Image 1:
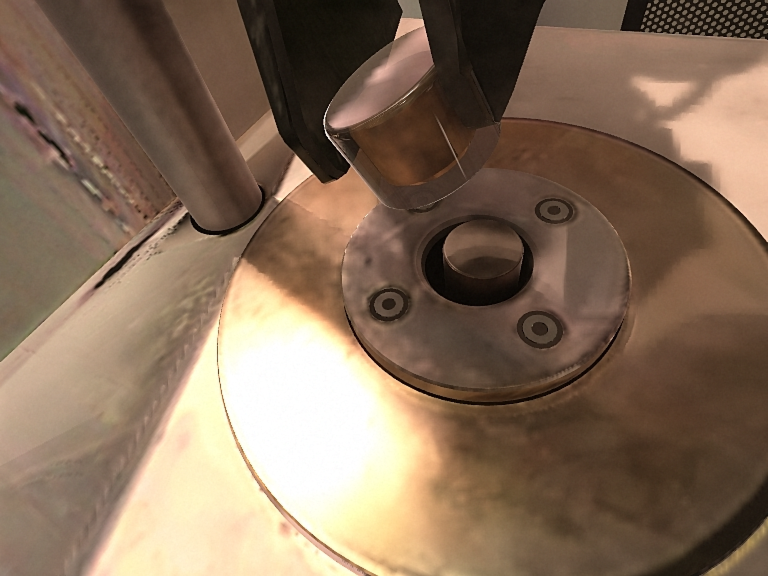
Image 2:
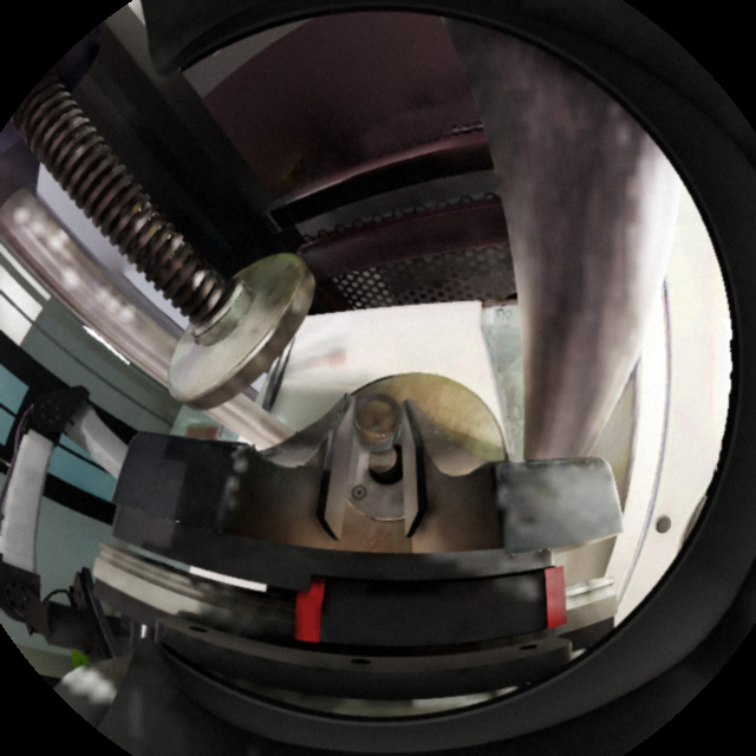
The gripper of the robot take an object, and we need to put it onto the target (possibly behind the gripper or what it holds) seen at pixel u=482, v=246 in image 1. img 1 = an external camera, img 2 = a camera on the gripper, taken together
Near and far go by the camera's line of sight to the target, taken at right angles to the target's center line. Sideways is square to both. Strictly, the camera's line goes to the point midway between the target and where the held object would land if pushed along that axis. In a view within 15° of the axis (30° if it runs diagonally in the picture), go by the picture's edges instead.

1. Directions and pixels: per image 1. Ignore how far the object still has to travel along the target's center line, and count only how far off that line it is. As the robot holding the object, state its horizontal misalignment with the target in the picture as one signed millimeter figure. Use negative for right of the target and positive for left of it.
+9.2 mm

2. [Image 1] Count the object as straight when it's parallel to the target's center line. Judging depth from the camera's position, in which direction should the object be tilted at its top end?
Toward the camera's position

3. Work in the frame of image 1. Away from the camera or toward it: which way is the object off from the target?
toward

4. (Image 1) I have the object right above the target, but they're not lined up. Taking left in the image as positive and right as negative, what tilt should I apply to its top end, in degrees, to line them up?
-24.9°
